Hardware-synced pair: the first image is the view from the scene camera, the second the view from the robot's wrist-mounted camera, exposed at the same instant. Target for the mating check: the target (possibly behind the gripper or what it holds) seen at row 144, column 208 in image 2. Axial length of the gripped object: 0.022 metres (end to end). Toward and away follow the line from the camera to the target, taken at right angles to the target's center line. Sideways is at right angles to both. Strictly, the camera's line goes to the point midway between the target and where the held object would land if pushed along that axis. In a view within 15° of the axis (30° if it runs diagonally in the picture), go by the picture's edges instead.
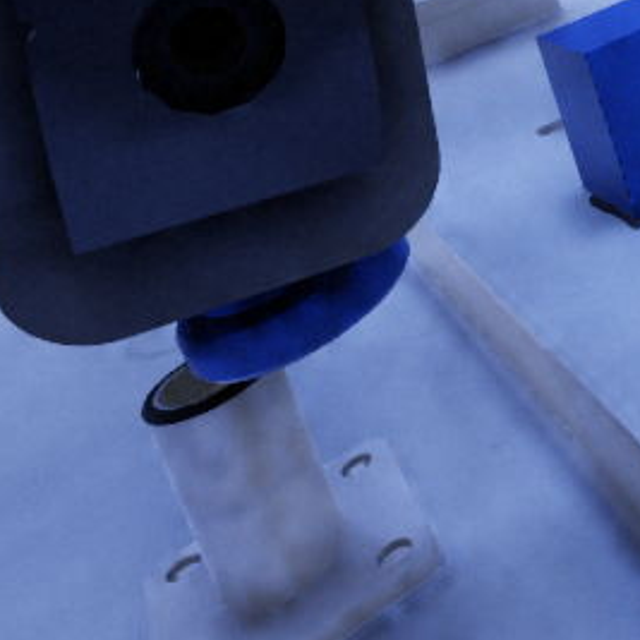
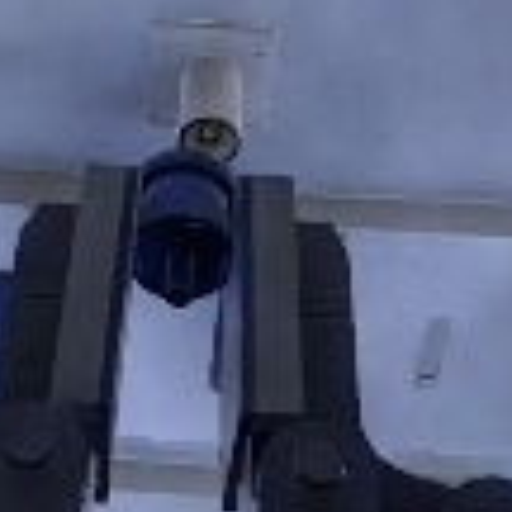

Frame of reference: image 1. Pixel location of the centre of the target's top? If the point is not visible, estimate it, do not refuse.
(208, 373)
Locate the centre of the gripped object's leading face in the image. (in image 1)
(308, 307)
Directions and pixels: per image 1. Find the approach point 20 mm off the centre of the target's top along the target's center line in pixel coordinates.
(96, 99)
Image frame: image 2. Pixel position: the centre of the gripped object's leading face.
(185, 192)
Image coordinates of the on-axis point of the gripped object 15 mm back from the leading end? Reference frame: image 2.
(180, 259)
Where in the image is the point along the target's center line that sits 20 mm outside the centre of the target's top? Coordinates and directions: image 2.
(204, 243)
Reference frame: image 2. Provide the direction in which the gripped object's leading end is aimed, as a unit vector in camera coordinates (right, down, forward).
[0.04, -0.40, 0.91]
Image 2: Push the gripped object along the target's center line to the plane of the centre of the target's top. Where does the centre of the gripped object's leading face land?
(185, 183)
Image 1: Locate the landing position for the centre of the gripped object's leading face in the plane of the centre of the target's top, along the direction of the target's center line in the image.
(318, 333)
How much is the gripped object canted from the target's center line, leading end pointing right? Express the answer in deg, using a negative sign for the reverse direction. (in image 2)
0.0
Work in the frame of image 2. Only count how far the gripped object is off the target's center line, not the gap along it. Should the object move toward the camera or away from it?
toward
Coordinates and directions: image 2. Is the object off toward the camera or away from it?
away
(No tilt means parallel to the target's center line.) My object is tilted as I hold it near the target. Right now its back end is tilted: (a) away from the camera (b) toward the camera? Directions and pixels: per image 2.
b
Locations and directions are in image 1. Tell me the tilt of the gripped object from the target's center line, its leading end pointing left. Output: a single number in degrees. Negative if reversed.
-4.5
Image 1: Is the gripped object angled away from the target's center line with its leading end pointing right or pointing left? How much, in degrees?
4.5° right
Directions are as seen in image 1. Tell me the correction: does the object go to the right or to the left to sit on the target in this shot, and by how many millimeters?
To the left, 6.7 millimeters
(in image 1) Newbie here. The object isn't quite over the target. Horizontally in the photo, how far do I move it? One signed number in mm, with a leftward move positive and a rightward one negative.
+6.7 mm
